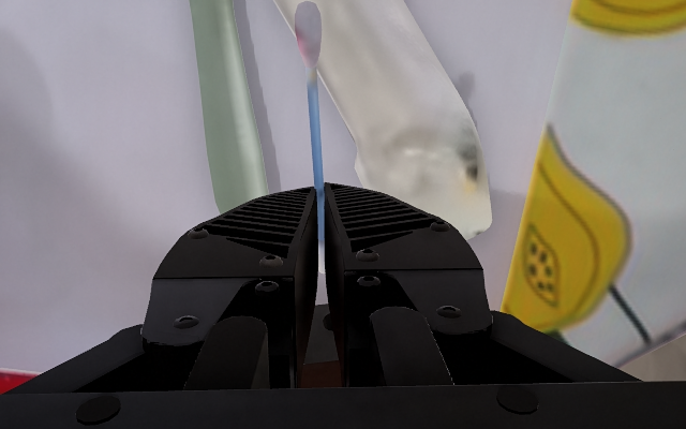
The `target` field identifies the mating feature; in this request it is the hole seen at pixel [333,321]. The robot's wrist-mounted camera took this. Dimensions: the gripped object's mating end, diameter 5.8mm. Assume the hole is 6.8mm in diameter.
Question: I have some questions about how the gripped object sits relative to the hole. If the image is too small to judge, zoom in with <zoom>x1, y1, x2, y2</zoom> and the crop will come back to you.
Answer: <zoom>190, 160, 400, 370</zoom>
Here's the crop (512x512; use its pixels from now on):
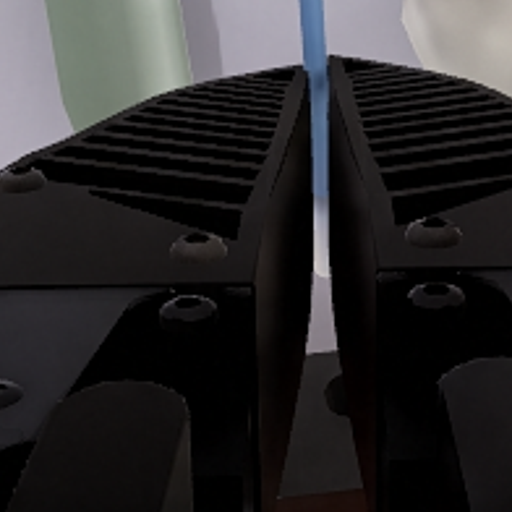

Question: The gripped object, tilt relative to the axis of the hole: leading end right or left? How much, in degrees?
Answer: left, 6°

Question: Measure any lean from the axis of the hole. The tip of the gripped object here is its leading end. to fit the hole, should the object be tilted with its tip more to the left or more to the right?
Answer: right

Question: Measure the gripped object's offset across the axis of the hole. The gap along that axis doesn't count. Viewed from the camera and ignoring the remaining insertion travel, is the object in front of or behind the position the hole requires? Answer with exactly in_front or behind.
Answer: behind

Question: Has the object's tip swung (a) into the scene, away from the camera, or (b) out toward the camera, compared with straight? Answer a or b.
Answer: b

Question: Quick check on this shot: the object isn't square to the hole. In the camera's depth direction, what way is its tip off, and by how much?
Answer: Toward the camera, 5°

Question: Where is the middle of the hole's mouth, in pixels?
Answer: (349, 394)

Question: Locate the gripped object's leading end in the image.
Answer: (329, 270)

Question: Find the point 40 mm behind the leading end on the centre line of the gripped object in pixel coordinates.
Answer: (310, 8)

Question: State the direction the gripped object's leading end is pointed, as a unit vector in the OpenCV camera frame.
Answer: [0.03, 0.75, 0.66]

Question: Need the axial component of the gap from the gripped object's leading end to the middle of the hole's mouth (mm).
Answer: 16 mm

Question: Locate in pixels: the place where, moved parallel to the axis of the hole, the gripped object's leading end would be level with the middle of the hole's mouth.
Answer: (346, 344)
